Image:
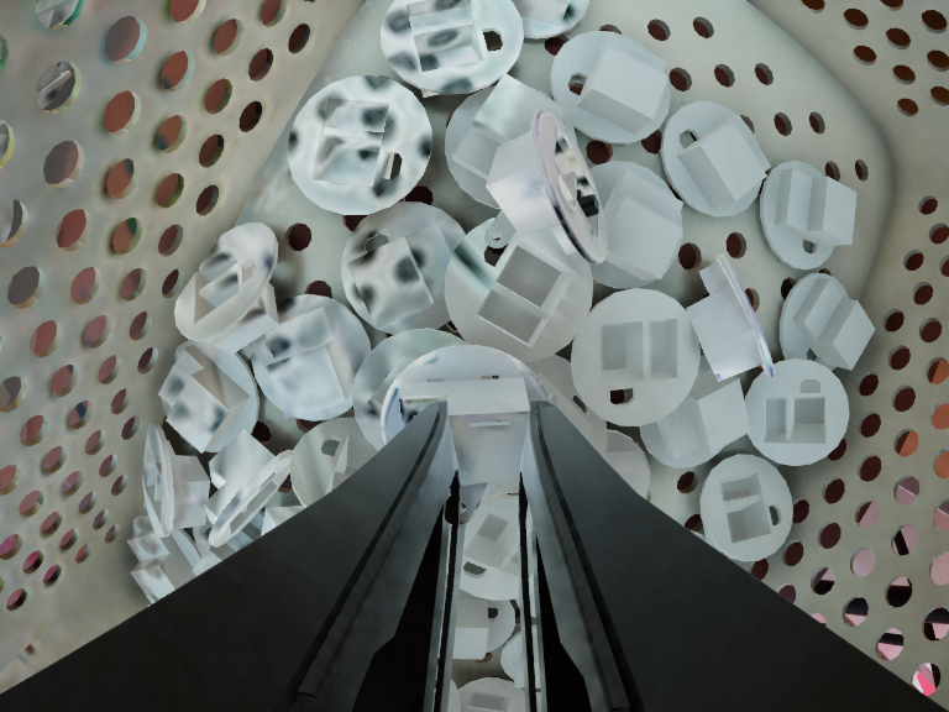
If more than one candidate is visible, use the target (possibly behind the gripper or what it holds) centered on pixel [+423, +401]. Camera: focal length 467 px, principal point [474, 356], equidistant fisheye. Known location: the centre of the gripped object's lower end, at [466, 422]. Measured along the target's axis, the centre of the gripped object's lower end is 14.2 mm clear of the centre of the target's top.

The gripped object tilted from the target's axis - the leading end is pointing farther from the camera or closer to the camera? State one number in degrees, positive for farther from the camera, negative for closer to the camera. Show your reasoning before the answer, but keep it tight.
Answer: Leading end at [466, 422]
20 mm back along its center line: [468, 481]
If it were straight, that would be at [468, 462]
The difference has a component of 19.0 px farther from the camera
At about 5.66 px/mm, that's 19.0 / 5.66 = 3.4 mm
Its back end leans asin(3.4 / 20) = 10° that way, so its leading end points closer to the camera
=> -10

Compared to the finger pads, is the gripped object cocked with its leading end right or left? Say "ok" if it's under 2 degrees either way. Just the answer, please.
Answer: left

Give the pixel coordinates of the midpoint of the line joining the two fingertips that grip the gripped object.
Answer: [487, 434]

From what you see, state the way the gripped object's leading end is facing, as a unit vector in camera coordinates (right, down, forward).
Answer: [-0.03, -0.35, 0.94]

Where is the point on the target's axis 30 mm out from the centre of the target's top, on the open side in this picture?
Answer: [411, 452]

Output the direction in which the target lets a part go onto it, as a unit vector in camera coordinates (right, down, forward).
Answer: [-0.03, -0.19, 0.98]

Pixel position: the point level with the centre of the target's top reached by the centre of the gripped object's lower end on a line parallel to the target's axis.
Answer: [465, 401]

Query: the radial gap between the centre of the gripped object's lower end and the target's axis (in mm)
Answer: 9.5 mm
